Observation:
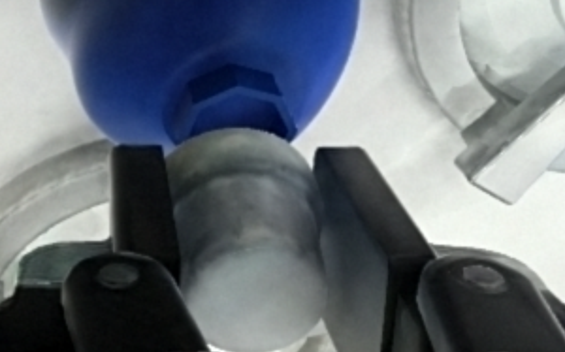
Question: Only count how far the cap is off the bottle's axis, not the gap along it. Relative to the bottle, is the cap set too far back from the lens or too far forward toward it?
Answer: Too far forward toward the lens, 6.4 mm.
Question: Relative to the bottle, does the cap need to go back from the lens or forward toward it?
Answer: Back from the lens, 6.4 mm.
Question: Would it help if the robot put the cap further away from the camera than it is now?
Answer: Yes
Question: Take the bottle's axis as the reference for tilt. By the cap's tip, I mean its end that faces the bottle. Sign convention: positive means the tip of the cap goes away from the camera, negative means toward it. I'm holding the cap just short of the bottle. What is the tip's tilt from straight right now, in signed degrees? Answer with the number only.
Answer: 6.3
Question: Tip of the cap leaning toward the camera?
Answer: No
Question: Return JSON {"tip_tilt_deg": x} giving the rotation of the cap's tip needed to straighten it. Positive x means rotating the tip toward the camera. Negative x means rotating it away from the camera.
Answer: {"tip_tilt_deg": 6.3}
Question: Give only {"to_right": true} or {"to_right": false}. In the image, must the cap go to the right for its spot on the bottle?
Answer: {"to_right": true}
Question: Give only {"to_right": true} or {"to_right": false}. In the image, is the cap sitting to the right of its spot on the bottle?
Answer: {"to_right": false}
